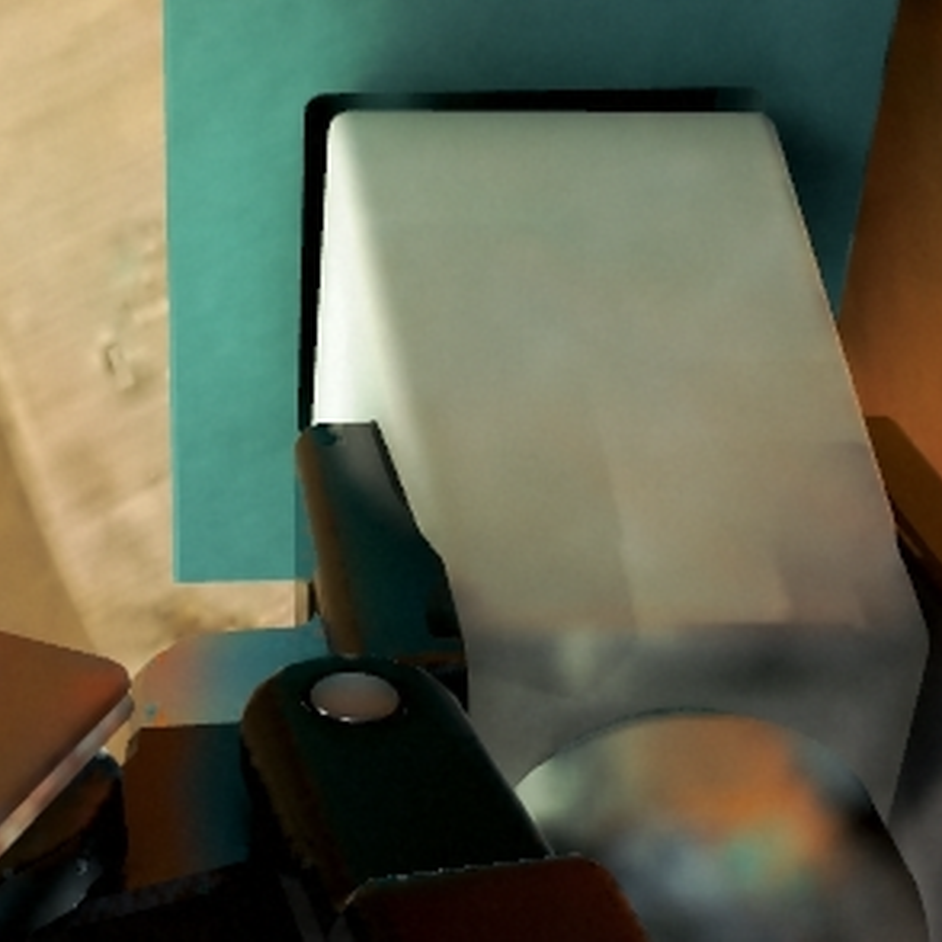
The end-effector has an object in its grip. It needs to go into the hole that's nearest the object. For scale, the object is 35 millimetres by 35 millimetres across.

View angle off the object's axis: 35°
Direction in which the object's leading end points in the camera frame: [-0.02, -0.52, 0.86]

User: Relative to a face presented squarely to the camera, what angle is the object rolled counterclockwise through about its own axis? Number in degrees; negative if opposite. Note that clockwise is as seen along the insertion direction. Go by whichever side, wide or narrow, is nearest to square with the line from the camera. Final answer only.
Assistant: -17
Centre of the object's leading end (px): (531, 290)
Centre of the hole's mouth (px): (520, 272)

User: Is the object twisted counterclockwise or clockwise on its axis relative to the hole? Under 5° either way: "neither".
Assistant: neither

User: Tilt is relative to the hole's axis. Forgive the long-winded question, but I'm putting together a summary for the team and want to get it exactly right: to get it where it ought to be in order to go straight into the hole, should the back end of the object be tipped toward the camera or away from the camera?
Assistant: Away

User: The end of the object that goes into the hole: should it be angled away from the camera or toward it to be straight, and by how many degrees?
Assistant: Toward the camera, 4°
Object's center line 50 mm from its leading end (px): (643, 728)
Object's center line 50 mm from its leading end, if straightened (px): (631, 771)

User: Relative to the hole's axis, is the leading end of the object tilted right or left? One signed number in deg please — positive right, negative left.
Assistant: -1
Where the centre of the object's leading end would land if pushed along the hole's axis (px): (527, 270)
